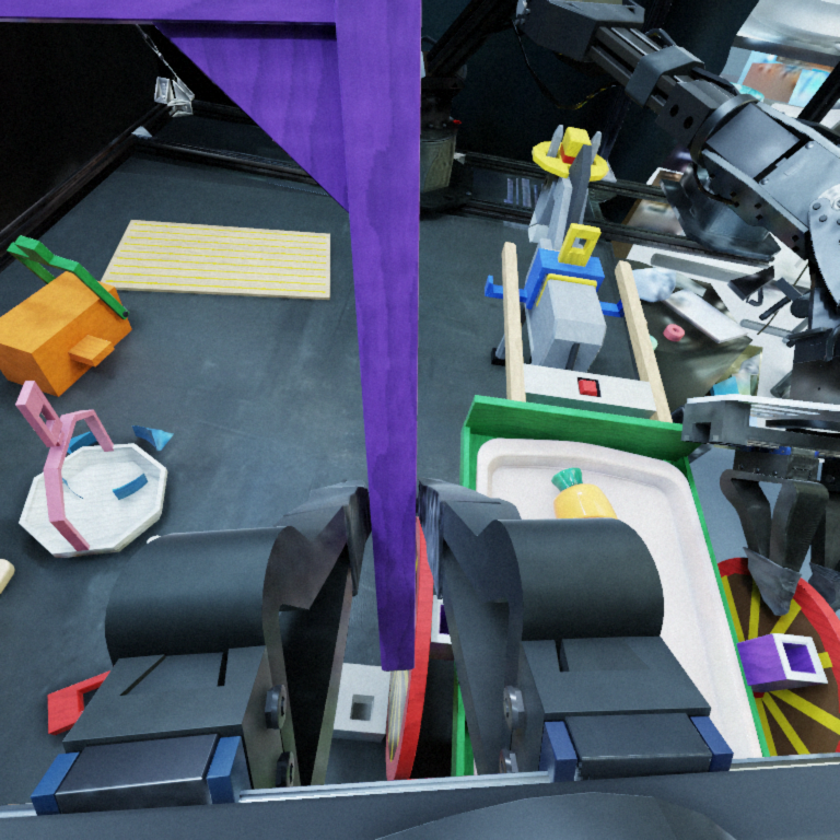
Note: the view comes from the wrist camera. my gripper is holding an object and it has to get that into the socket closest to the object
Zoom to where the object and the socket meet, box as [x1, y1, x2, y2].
[270, 590, 470, 790]
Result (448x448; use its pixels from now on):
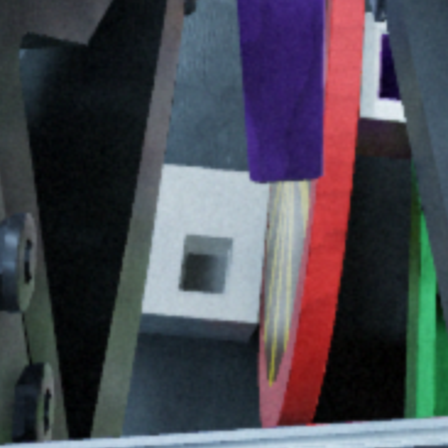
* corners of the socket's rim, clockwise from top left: (185, 233), (234, 238), (228, 295), (177, 290)
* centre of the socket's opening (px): (206, 264)
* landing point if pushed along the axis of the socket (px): (230, 288)
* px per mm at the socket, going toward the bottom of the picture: 4.3
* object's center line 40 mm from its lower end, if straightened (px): (315, 81)
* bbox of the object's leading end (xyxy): [255, 124, 317, 187]
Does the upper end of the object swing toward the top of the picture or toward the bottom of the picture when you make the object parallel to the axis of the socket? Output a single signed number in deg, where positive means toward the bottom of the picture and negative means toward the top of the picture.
14
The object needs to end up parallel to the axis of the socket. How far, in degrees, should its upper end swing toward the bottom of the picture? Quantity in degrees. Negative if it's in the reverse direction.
14
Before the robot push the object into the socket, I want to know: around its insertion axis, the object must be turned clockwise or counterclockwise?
Clockwise
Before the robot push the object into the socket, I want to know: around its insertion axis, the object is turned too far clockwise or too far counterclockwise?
Too far counterclockwise
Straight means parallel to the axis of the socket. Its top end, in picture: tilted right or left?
left
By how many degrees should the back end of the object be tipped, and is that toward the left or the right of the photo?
7°, toward the right.
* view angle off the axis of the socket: 9°
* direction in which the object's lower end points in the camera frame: [-0.01, 0.80, 0.60]
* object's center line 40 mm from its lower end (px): (281, 16)
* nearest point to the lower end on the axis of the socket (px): (246, 118)
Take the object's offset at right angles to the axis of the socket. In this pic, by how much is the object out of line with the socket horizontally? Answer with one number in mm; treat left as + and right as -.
-6.8 mm
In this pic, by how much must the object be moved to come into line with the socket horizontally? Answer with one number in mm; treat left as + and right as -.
+6.8 mm
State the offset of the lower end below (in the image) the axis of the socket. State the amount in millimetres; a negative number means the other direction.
5.5
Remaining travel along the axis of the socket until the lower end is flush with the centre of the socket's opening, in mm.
Can't tell exactly when looking along the axis: roughly 129 to 164 mm. A look from the side would help.
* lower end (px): (285, 155)
